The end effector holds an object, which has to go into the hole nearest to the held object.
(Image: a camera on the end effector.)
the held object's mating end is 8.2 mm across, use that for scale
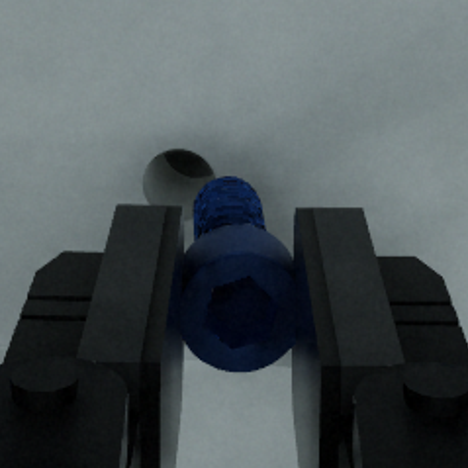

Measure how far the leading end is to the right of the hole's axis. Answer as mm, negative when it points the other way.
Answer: 6.3

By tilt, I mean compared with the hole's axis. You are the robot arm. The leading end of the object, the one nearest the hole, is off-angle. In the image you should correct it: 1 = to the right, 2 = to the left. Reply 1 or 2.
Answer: 1

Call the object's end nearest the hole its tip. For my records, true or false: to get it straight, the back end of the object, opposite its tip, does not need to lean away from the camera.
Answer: False

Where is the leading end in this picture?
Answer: x=227, y=209

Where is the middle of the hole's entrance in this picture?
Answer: x=179, y=185

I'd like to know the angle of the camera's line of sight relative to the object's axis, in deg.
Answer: 22

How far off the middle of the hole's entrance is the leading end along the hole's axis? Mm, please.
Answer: 4.7 mm

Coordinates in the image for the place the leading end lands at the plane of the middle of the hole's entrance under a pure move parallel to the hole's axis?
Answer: x=231, y=194

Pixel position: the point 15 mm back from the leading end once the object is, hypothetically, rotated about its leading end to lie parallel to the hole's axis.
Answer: x=210, y=263
